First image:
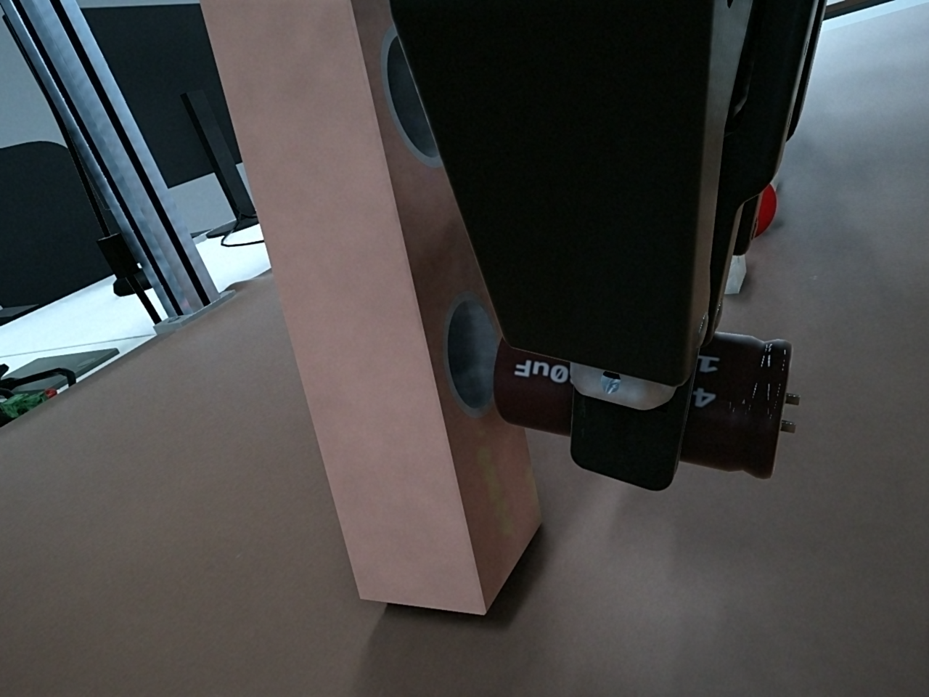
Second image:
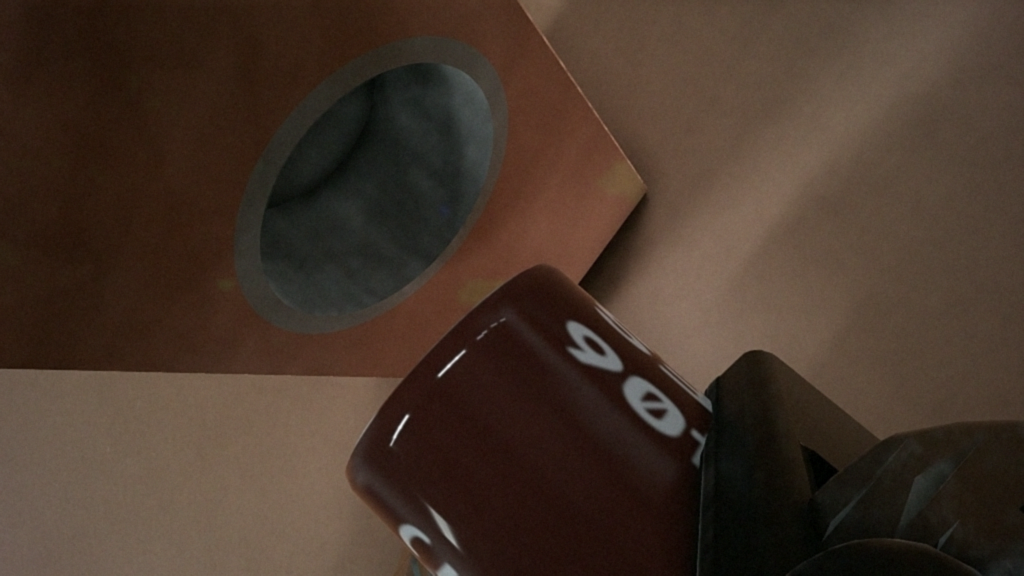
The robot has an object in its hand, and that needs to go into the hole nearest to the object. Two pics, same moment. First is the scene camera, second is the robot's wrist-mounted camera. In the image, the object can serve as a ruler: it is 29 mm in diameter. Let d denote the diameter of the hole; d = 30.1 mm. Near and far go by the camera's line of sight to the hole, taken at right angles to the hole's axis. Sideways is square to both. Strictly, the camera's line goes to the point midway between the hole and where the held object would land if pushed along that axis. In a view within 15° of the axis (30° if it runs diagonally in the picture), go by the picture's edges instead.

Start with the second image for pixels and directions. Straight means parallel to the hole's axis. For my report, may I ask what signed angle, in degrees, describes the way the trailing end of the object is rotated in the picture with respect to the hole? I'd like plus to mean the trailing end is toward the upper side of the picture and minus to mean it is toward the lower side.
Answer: -2°

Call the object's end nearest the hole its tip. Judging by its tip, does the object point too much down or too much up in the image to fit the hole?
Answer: up

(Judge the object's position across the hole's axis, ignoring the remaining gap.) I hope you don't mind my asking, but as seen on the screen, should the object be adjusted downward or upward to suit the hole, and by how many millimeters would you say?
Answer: Upward, 8.8 mm

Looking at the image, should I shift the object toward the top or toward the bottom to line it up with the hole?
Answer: Shift it toward the top of the image.

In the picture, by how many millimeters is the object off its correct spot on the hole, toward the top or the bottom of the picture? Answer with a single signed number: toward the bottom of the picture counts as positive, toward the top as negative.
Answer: +8.8 mm

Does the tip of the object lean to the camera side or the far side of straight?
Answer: It leans to the camera side, by 13°.

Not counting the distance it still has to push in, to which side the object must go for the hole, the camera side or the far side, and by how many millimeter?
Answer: To the camera side, 3.9 mm.
